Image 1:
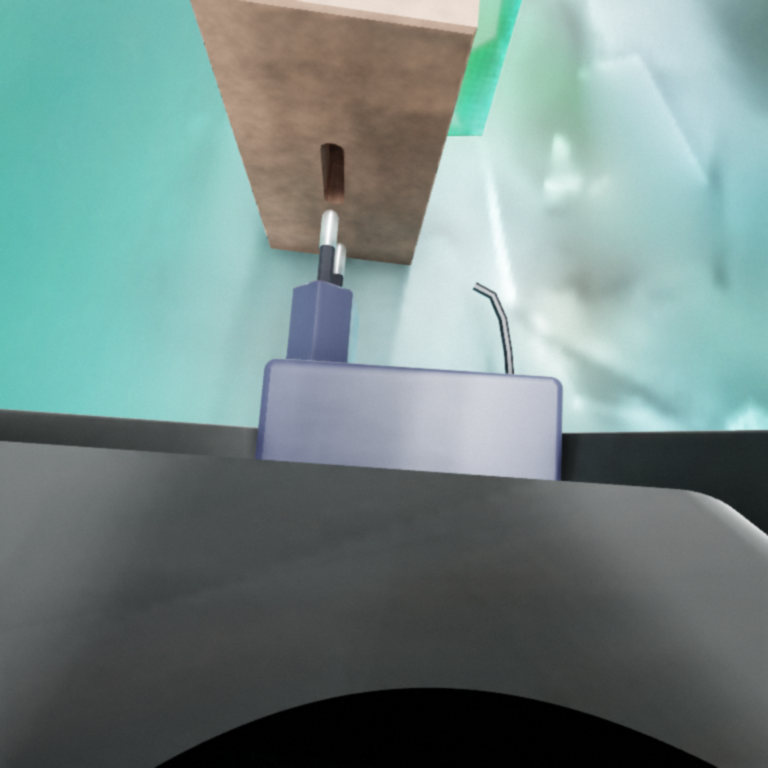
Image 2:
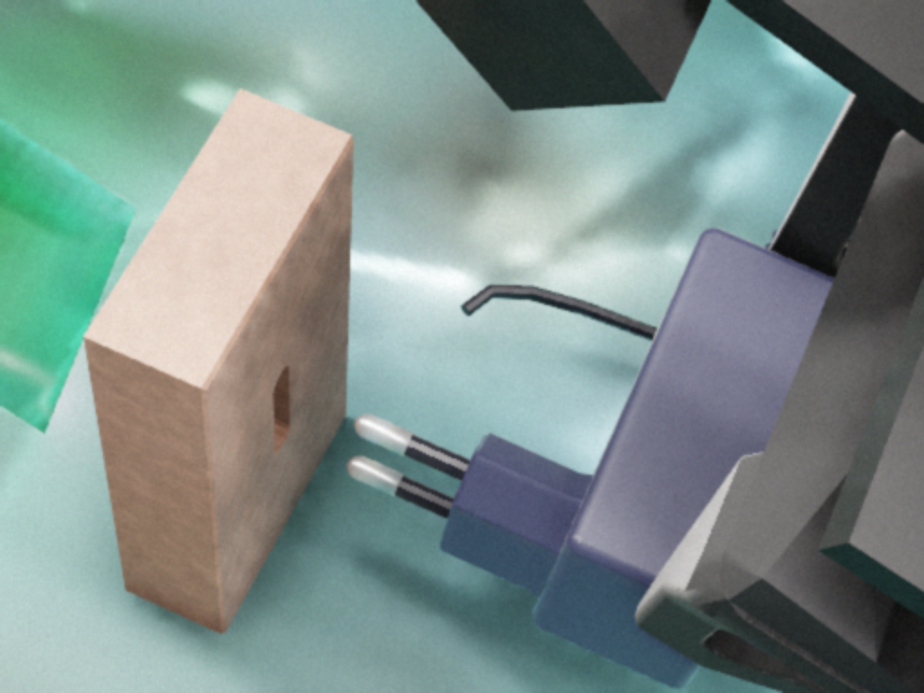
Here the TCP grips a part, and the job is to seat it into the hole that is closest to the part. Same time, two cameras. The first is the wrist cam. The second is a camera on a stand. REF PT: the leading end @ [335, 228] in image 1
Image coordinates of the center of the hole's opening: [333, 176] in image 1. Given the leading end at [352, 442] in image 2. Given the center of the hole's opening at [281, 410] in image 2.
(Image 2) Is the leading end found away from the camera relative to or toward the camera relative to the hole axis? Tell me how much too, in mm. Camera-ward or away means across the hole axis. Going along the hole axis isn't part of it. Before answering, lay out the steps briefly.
Image 2: leading end at [352, 442], hole at [281, 410]
Image 1: leading end at [335, 228], hole at [333, 176]
Let g be the gap along the axis, d the offset away from image 2's camera, and s the offset downward in image 2
s ≈ 0.2 mm
In image 2 it looks 12.2 mm out along the axis: 0.98 g + 0.22 d = 12.2
In image 1 it looks 2.3 mm across the axis (right is positive): 0.52 d - 0.85 s = 2.3
Solving: g = 11.4 mm, d = 4.7 mm
So: away, 4.7 mm

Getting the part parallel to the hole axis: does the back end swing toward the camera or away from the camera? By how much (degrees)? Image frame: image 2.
toward, 5 degrees

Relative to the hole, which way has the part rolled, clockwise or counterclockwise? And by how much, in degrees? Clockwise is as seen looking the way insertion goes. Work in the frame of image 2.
counterclockwise, 5 degrees
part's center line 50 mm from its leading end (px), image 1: [318, 428]
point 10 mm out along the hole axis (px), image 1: [328, 212]
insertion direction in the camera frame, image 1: [0.10, -0.97, 0.21]
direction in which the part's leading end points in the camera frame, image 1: [0.07, -0.99, 0.12]
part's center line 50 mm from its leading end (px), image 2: [641, 571]
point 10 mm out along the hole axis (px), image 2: [338, 435]
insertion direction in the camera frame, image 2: [-0.91, -0.39, 0.16]
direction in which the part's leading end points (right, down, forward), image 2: [-0.91, -0.40, 0.07]
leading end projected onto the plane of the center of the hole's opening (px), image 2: [287, 413]
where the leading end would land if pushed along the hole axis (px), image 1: [340, 187]
